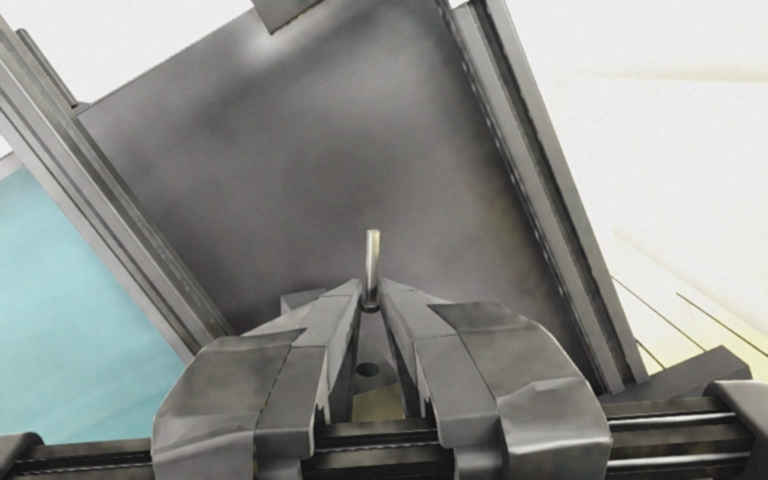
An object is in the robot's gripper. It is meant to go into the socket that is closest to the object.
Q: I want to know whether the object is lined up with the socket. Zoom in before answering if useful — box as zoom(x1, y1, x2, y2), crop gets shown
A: zoom(300, 240, 490, 430)
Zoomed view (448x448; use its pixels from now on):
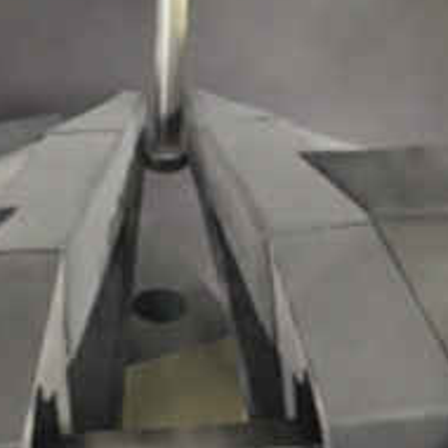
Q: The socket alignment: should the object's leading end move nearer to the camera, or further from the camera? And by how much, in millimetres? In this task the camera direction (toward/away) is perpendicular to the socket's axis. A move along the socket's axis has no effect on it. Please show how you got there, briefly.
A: Leading end at [165, 163], socket at [159, 305]
Gap along the axis ≈ 21.2 mm
Pushed straight in, it lands at [161, 285]
Its miss has a component of 19.5 px further from the camera
Scale that way ≈ 3.87 px/mm
Offset = 19.5 / 3.87 = 5.0 mm
So: 5.0 mm nearer
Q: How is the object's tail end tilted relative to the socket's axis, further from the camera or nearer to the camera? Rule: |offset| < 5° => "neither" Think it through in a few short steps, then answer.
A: Leading end at [165, 163]
20 mm back along its center line: [168, 37]
If it were straight, that would be at [169, 38]
The difference has a component of 0.8 px further from the camera
At about 2.6 px/mm, that's 0.8 / 2.6 = 0.3 mm
Its tail end leans asin(0.3 / 20) = 1° that way, so its leading end points nearer to the camera
So: neither
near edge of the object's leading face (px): [165, 174]
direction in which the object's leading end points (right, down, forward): [-0.03, 0.95, 0.32]
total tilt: 1°
